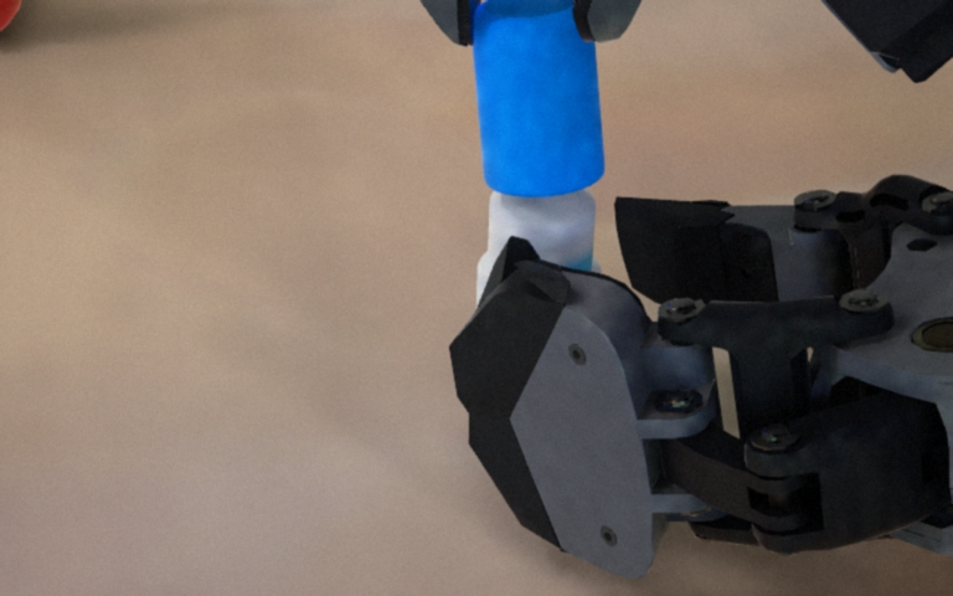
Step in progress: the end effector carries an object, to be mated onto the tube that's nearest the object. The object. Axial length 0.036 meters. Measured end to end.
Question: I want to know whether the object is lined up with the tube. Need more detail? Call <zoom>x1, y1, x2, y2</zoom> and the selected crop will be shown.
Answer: <zoom>400, 10, 730, 340</zoom>
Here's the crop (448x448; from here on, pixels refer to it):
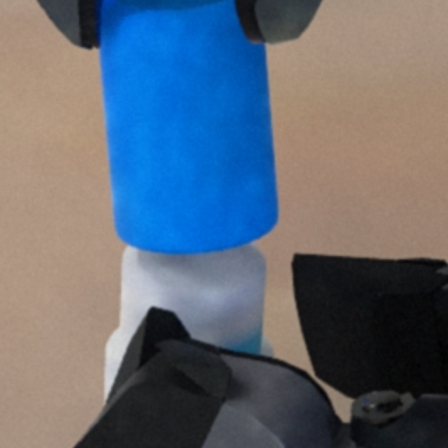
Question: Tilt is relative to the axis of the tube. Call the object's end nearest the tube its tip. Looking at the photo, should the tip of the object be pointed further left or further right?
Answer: It should be pointed further left.
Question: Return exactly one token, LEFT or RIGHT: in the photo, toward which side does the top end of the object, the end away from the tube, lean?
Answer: LEFT
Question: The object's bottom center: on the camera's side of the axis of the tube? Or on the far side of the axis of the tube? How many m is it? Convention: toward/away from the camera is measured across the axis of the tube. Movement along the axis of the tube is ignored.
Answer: 0.0002 m to the camera's side
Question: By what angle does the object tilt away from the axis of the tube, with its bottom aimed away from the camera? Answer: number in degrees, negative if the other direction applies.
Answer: -9.0
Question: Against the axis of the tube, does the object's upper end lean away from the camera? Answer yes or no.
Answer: Yes
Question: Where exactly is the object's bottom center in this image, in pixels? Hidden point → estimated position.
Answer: [196, 222]
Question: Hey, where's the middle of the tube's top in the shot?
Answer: [194, 256]
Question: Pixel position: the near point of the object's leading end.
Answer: [193, 254]
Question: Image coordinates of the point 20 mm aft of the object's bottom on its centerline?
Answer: [186, 96]
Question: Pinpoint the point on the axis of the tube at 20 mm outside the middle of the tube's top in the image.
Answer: [200, 140]
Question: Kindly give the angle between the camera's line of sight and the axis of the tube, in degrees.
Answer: 58.6
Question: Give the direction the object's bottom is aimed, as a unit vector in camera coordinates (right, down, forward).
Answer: [0.09, 0.90, 0.42]
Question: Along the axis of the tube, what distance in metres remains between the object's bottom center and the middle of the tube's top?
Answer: 0.0060 m
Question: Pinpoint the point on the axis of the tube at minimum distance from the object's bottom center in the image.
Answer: [196, 222]
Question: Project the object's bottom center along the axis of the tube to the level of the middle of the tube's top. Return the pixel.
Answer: [195, 257]
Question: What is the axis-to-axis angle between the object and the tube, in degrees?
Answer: 11.4
